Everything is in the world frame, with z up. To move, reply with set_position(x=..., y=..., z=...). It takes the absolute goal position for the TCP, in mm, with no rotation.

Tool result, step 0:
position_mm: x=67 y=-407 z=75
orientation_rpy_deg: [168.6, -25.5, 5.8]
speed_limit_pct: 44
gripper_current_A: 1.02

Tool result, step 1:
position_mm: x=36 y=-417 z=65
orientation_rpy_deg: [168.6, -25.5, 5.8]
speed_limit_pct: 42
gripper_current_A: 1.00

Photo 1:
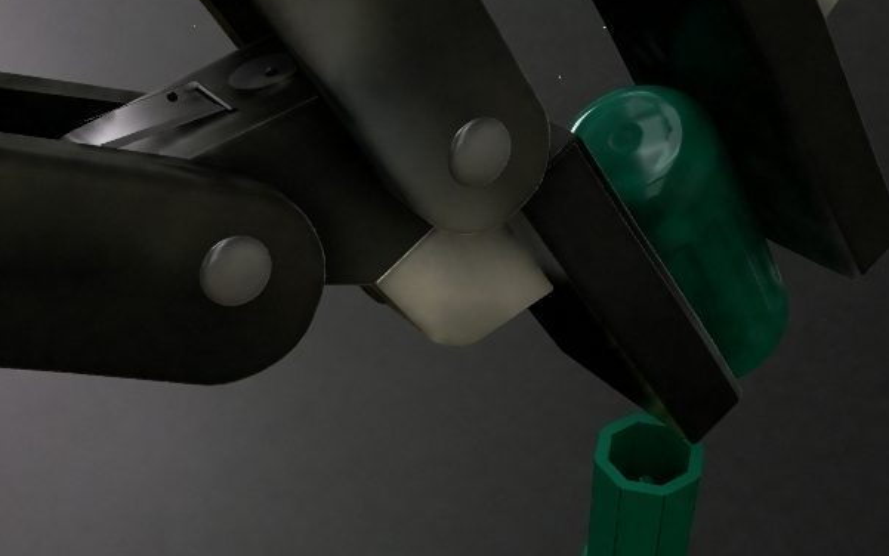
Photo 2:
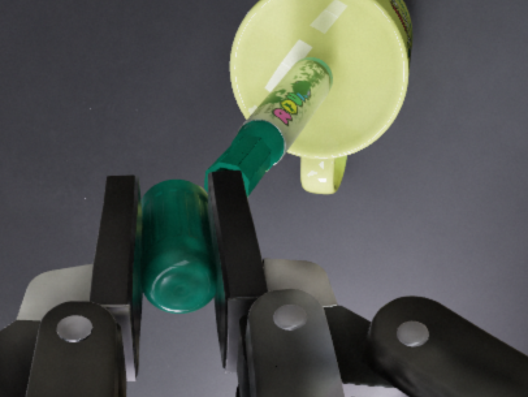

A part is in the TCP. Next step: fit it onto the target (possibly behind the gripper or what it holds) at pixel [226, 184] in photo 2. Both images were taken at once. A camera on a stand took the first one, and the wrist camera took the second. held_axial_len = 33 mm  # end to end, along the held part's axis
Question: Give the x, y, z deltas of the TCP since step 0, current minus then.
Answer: x=-31 y=-10 z=-10

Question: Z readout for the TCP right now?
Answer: 65 mm

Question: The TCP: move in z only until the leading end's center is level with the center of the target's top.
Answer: set_position(x=36, y=-417, z=46)
